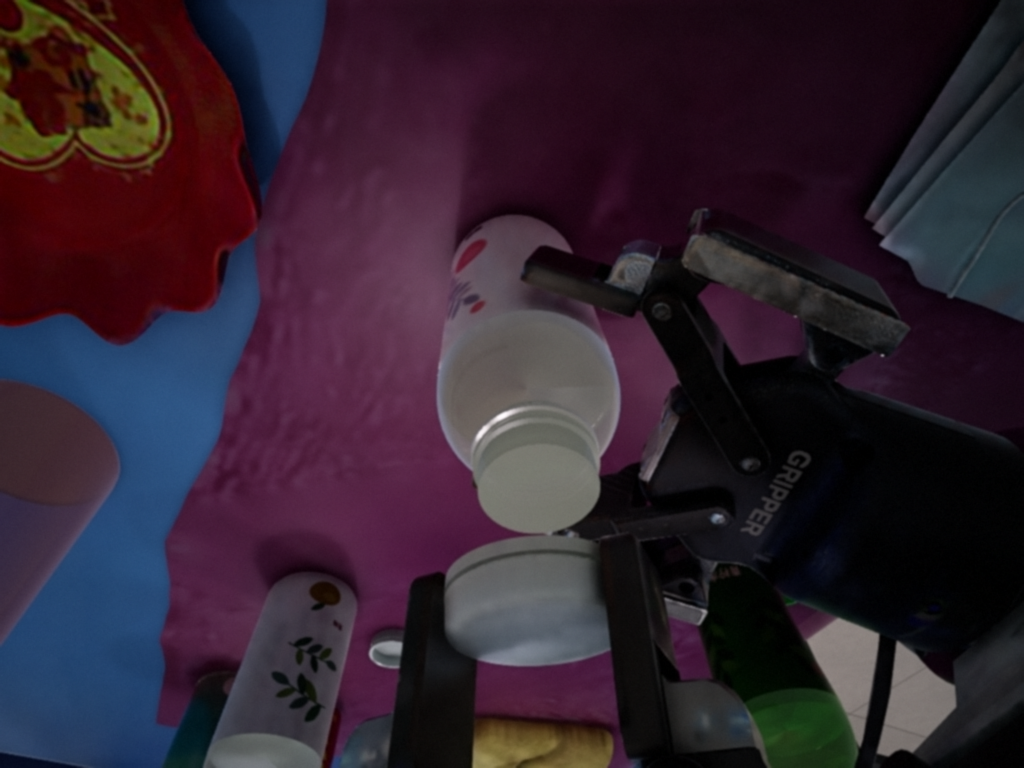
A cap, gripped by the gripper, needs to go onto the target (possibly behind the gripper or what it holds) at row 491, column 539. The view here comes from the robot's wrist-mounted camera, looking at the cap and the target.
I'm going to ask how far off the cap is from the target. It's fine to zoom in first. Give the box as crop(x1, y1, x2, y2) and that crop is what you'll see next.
crop(300, 278, 790, 768)
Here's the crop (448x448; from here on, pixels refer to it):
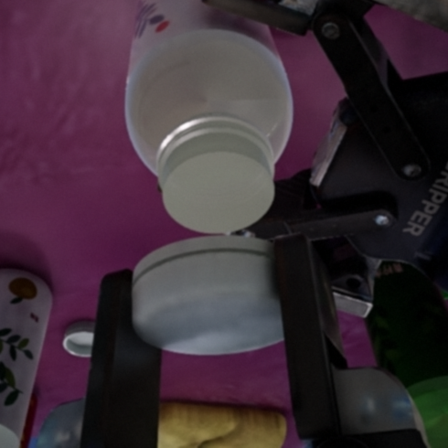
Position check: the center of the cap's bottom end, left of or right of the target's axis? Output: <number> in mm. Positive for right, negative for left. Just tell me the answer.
-2.7
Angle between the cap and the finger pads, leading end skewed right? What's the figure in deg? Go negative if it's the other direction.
-2
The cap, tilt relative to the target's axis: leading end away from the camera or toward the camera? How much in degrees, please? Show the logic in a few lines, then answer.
Leading end at (215, 276)
10 mm back along its center line: (218, 318)
If it were straight, that would be at (218, 313)
The difference has a component of 6.0 px away from the camera
At about 2.67 px/mm, that's 6.0 / 2.67 = 2.2 mm
Its back end leans asin(2.2 / 10) = 13° that way, so its leading end points toward the camera
Answer: 13 degrees toward
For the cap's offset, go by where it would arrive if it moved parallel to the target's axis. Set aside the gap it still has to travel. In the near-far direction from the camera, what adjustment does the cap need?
Move it farther from the camera.
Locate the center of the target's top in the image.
(218, 195)
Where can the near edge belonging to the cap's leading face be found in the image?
(211, 235)
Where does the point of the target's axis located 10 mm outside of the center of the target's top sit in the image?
(220, 219)
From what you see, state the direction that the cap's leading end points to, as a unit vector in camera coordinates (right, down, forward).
[-0.04, -0.73, 0.69]
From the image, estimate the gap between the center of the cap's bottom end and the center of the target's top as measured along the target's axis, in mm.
38.9
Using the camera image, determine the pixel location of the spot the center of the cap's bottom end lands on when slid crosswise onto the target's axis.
(229, 305)
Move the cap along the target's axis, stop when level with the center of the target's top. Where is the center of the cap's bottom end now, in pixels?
(207, 167)
